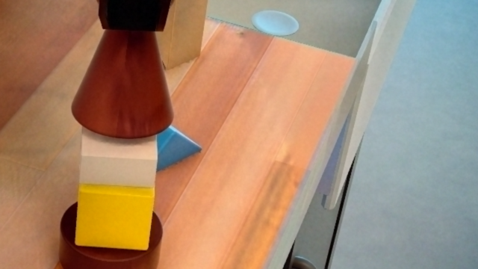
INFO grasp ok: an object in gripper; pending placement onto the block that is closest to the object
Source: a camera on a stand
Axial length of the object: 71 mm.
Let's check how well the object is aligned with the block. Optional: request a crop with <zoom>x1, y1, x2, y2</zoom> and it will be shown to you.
<zoom>50, 20, 240, 210</zoom>
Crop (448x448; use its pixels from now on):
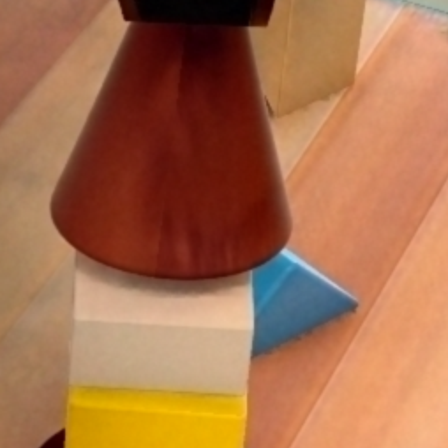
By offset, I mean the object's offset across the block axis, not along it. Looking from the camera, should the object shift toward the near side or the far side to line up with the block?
Near side
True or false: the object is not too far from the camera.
False
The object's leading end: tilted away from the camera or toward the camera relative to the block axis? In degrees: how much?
6 degrees toward
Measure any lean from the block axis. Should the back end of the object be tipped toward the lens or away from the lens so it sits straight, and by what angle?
Toward the lens, 6°
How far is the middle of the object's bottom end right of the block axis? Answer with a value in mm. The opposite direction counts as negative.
0.4
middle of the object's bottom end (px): (171, 221)
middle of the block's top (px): (164, 268)
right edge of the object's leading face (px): (292, 232)
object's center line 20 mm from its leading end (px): (181, 112)
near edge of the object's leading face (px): (165, 283)
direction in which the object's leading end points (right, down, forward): [-0.13, 0.86, 0.50]
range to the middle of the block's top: 44.1 cm
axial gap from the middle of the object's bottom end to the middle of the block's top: 2.4 mm
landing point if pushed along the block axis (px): (170, 233)
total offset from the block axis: 9.7 mm
